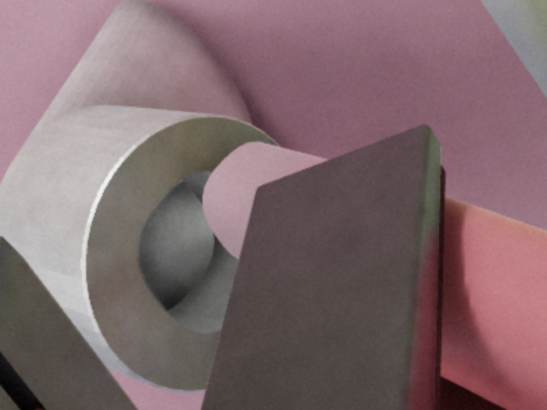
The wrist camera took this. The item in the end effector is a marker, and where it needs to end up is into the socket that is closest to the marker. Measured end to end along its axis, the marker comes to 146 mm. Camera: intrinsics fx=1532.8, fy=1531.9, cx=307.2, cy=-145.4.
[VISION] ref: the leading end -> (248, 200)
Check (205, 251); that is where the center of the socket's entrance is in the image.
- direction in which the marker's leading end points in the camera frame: [-0.55, -0.03, 0.84]
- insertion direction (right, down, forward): [-0.57, 0.09, 0.81]
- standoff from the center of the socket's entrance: 18.8 mm

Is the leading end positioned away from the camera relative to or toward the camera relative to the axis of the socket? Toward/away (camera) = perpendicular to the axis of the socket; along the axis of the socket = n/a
toward

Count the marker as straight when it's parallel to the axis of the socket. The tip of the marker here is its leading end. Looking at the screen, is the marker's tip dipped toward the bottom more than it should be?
No

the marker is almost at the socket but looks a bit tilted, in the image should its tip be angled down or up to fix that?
its tip should be angled down.

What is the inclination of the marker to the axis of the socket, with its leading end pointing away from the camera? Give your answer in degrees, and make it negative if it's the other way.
0.0

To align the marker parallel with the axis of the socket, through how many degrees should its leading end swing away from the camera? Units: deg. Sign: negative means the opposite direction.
0.0
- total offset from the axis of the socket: 10.6 mm
